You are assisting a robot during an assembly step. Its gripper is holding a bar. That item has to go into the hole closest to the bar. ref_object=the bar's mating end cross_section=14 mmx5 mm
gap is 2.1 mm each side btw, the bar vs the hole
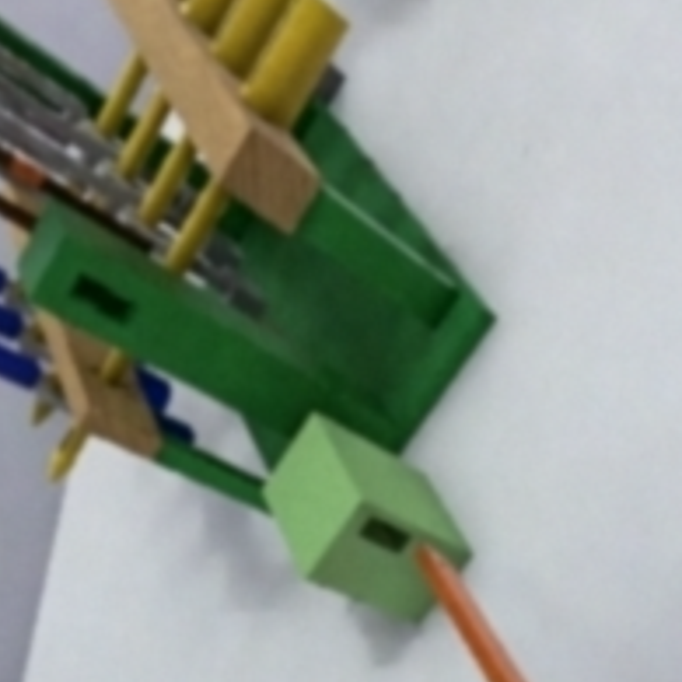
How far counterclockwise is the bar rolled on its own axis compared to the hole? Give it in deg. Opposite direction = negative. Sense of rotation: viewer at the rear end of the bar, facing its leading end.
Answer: -8
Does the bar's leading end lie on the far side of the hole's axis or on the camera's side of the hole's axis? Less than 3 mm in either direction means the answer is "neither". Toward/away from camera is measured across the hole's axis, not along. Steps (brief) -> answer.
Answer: Leading end at [424, 546], hole at [385, 535]
Gap along the axis ≈ 14.7 mm
Pushed straight in, it lands at [410, 521]
Its miss has a component of 1.6 px towards the camera
Scale that way ≈ 2.37 px/mm
Offset = 1.6 / 2.37 = 0.7 mm
Answer: neither
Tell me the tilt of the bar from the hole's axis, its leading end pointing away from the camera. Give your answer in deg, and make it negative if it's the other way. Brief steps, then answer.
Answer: If it were straight, the bar would be seen about 40° from end-on
It's seen about 27° from end-on
Its rear end leans 40 - 27 = 13° towards the camera, so its leading end points away from the camera
Answer: 13
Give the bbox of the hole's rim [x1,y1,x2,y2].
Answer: [356, 515, 413, 555]
